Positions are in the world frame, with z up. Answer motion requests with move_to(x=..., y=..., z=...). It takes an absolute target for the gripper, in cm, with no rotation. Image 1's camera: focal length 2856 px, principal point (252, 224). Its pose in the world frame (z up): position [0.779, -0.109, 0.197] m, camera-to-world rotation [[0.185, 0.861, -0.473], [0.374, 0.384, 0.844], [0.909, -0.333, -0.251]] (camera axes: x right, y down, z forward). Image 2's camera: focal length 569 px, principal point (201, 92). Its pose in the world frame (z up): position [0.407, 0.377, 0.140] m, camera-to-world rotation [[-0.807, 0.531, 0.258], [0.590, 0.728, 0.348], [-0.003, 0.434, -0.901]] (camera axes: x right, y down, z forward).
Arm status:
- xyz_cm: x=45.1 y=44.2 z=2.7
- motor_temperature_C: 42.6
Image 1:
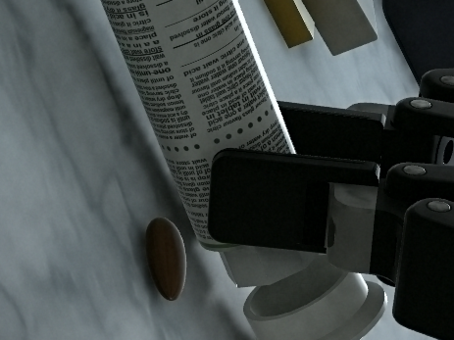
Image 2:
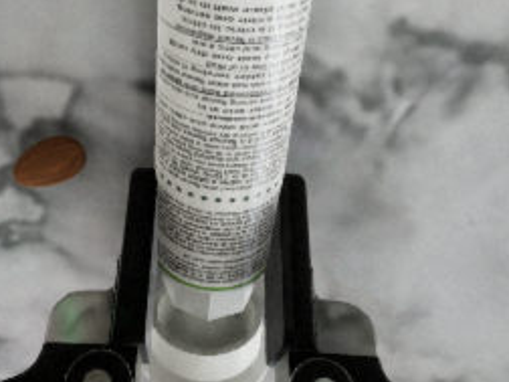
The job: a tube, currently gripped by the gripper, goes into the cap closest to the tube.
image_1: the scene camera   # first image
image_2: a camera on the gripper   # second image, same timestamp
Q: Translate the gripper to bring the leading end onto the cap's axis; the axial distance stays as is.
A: move_to(x=45.1, y=44.2, z=2.9)
